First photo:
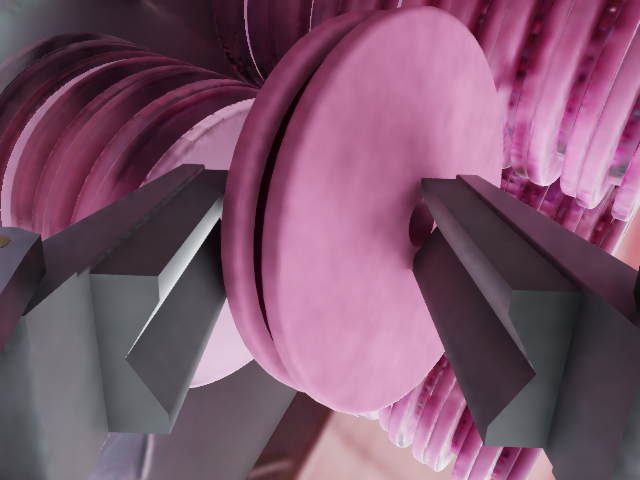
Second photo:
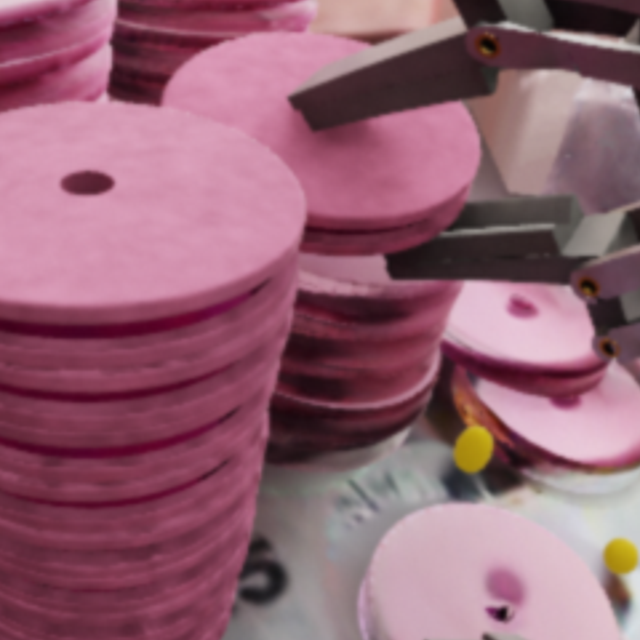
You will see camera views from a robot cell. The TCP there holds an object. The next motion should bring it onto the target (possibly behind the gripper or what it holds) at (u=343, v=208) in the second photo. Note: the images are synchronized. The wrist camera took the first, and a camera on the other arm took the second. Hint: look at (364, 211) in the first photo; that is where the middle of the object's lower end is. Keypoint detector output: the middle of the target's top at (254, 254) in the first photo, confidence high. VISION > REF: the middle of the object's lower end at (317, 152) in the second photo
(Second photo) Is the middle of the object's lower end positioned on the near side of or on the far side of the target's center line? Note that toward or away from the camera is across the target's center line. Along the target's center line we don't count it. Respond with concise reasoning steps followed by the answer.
The second photo: leading end at (317, 152), target at (343, 208)
The first photo: leading end at (364, 211), target at (254, 254)
Let g be the gap along the axis, d the offset away from the second photo's camera, and s the offset to the right in the second photo
s ≈ -11.0 mm
In the second photo it looks 15.1 mm out along the axis: 0.87 g + 0.49 d + 0.01 s = 15.1
In the first photo it looks -22.1 mm across the axis (down is positive): 0.56 d + 0.83 s = -22.1
Solving: g = 30.5 mm, d = -23.2 mm
Final answer: Near side

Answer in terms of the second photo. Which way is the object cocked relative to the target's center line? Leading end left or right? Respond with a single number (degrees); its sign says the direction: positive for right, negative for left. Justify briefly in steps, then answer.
Leading end at (317, 152)
10 mm back along its center line: (320, 127)
If it were straight, that would be at (322, 123)
The difference has a component of 0.4 px left
At about 3.64 px/mm, that's 0.4 / 3.64 = 0.1 mm
Its tail end leans asin(0.1 / 10) = 1° that way, so its leading end points right
Final answer: 1

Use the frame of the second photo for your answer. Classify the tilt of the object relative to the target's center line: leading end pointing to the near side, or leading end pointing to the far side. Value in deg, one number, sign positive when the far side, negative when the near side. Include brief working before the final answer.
If it were straight, the object would be seen about 64° from end-on
It's seen about 50° from end-on
Its tail end leans 64 - 50 = 14° to the near side, so its leading end points to the far side
Final answer: 14

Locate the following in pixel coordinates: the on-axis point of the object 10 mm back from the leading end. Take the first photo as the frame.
(400, 218)

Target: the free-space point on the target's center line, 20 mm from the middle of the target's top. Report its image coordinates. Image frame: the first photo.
(307, 285)

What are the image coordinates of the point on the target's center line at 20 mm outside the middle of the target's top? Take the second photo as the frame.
(354, 157)

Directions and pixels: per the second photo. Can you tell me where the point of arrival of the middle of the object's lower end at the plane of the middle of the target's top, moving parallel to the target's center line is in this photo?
(302, 235)

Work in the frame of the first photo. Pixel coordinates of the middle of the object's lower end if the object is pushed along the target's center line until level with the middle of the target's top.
(271, 169)
